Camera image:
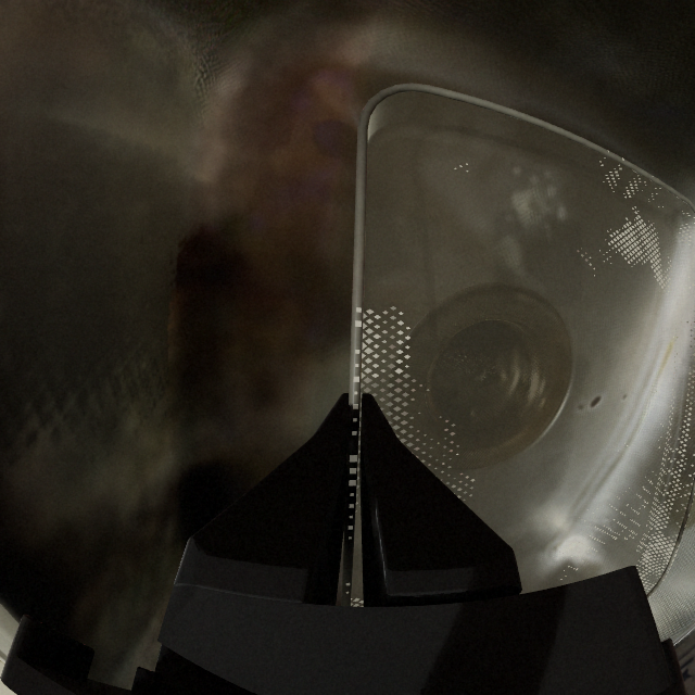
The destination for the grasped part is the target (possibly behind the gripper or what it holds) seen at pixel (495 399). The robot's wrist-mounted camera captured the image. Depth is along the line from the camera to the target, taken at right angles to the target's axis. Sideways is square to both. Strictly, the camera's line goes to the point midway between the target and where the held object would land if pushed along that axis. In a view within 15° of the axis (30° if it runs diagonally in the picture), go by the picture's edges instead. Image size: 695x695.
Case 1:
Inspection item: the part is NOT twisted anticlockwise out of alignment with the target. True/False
False
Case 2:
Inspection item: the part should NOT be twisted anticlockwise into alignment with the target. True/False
True
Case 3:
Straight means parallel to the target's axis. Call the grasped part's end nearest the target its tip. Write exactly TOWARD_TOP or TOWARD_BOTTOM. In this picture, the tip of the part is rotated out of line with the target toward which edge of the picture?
TOWARD_BOTTOM
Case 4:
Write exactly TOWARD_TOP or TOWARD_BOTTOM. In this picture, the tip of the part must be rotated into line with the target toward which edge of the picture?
TOWARD_TOP
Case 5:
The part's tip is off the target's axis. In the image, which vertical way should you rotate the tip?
Up
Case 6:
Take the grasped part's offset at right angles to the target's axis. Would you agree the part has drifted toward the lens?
No
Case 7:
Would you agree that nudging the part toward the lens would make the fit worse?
No
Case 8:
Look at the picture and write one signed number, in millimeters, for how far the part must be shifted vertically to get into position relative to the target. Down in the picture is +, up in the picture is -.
+21.7 mm
